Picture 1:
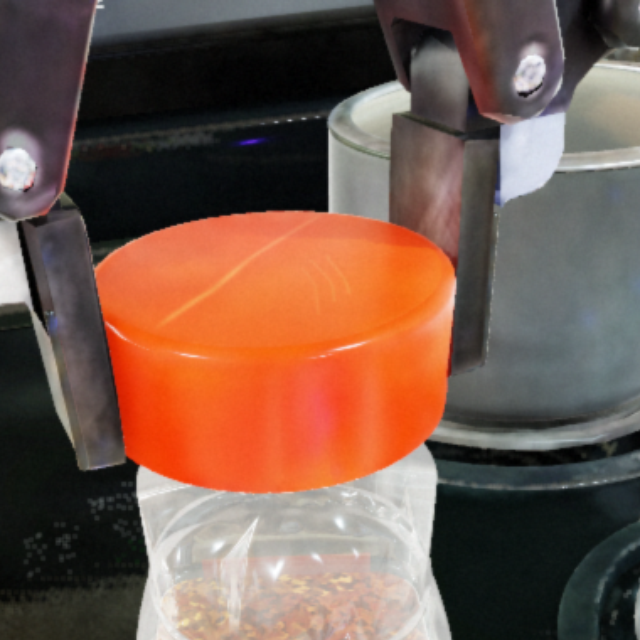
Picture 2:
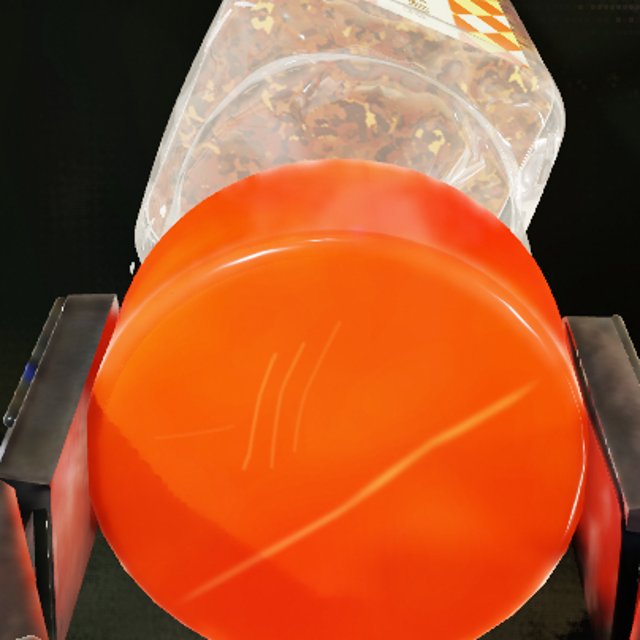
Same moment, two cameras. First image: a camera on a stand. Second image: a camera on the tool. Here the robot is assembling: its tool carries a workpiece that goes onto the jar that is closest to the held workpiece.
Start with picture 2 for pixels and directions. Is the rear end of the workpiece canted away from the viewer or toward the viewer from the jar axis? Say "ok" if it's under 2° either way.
ok
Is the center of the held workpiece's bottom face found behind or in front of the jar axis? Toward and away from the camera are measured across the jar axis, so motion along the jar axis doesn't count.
Behind
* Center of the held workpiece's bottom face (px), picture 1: (271, 397)
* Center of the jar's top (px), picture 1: (284, 469)
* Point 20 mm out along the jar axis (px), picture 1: (280, 361)
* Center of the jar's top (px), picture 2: (343, 289)
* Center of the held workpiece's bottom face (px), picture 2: (339, 367)
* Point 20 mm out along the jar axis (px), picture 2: (341, 370)
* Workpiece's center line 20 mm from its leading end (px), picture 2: (334, 463)
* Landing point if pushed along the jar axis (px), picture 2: (341, 323)
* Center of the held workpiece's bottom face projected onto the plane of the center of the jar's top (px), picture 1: (273, 454)
